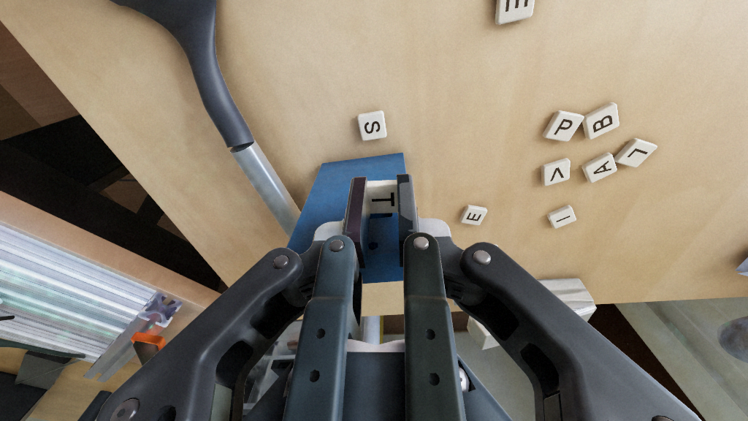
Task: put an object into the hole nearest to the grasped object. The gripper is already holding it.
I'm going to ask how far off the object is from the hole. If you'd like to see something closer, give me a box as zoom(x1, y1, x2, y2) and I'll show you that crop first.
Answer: zoom(320, 160, 440, 280)
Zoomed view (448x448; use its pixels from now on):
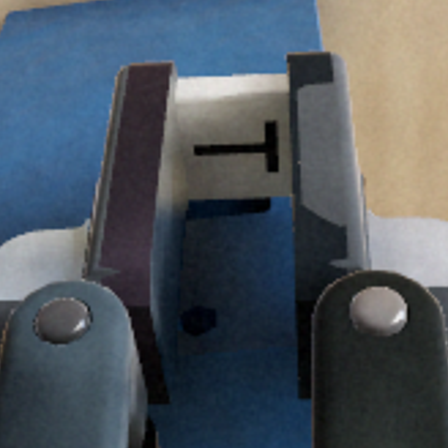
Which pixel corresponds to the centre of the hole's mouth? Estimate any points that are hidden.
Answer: [203, 206]
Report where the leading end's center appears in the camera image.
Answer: [239, 191]
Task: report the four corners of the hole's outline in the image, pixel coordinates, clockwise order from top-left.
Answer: [137, 201], [270, 187], [271, 211], [134, 225]
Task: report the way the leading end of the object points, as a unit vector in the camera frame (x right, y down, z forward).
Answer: [0.08, 0.73, 0.68]
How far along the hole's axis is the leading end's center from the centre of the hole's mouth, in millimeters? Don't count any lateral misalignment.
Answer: 4.5 mm
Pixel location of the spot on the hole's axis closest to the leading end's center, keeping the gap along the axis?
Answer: [198, 182]
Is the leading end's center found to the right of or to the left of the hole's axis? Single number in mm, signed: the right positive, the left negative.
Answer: 5.7
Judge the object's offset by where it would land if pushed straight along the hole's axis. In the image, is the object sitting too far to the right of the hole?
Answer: Yes
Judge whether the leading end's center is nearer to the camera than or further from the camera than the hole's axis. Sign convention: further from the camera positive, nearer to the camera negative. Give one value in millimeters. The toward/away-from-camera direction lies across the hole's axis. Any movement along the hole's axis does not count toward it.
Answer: -3.8
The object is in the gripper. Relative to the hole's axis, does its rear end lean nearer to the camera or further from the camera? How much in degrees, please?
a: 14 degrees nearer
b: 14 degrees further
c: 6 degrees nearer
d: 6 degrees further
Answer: c
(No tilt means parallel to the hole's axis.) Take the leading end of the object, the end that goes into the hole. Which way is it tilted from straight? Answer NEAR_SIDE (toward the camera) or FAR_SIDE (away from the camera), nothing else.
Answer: FAR_SIDE
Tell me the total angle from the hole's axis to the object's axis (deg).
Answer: 7
